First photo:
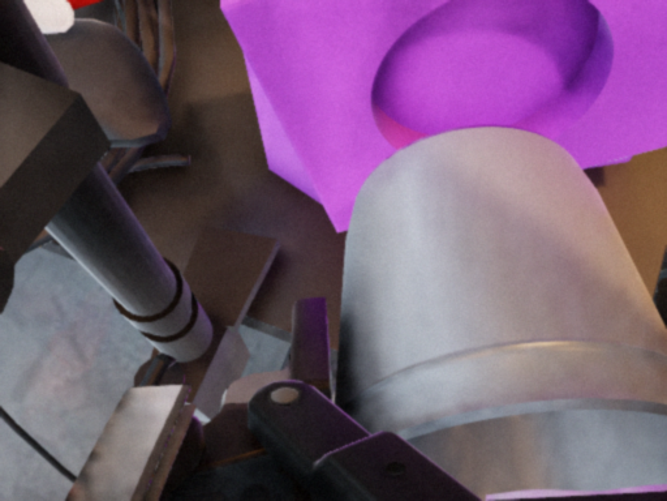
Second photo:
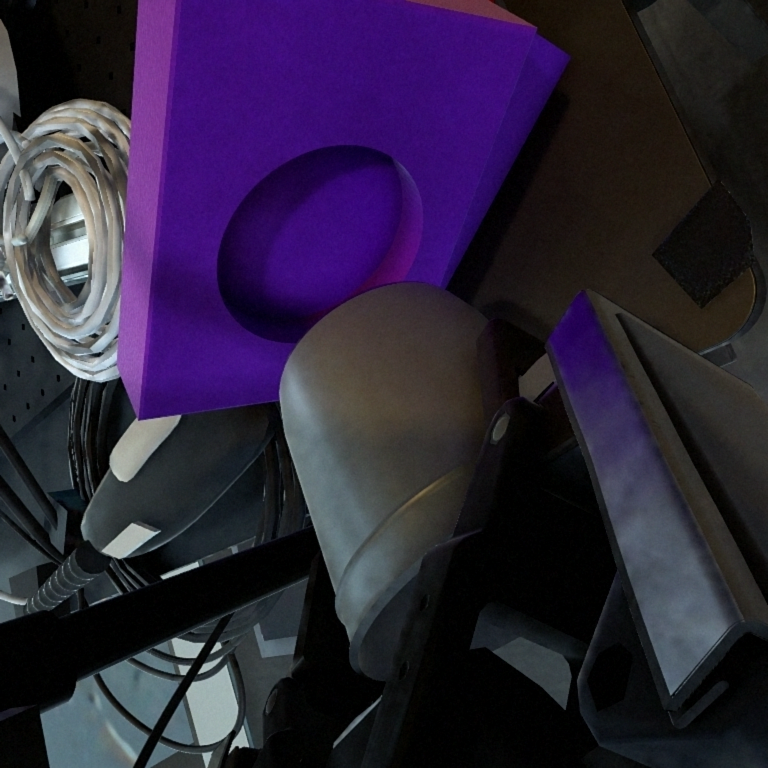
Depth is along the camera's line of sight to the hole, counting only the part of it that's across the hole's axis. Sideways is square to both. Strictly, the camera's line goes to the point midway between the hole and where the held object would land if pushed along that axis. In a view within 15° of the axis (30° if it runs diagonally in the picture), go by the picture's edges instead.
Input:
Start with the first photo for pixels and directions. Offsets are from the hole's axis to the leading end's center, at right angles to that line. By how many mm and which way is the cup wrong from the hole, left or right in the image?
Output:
15 mm left

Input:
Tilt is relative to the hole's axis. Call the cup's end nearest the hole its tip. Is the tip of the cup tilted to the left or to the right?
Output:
The tip is tilted to the right.

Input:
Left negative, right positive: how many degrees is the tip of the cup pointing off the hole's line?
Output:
3°

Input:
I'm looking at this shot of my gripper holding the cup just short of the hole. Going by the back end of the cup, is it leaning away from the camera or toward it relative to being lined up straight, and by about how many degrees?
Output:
Toward the camera, 2°

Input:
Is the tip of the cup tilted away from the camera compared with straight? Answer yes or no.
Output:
yes

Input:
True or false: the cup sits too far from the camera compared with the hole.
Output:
True

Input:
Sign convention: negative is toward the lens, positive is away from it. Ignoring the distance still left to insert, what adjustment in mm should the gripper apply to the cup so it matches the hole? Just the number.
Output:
-2
